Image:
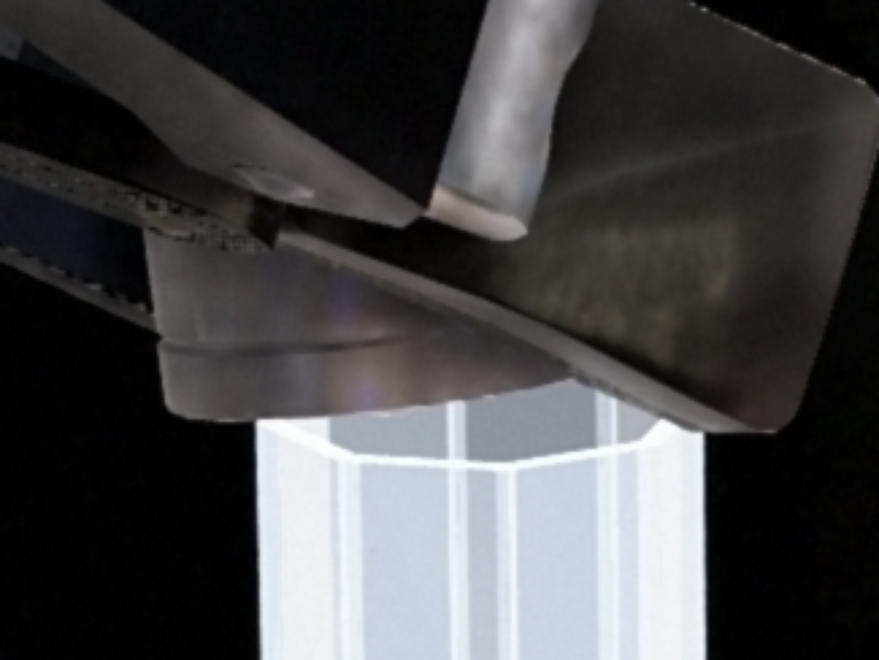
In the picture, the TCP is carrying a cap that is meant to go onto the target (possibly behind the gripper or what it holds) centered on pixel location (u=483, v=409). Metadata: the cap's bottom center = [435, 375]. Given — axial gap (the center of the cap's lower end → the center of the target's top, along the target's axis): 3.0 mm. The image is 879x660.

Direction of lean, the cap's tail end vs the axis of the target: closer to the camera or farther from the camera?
Farther
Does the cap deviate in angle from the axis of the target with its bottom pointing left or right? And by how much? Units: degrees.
8° right
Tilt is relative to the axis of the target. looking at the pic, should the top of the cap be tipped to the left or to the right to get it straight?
right
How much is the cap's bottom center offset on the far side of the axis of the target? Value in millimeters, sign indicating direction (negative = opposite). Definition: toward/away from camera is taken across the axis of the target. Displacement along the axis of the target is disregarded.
-3
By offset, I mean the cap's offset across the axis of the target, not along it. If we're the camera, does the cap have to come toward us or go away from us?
away from us
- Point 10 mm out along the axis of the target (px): [478, 246]
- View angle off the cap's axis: 82°
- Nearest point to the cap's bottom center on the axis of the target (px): [481, 361]
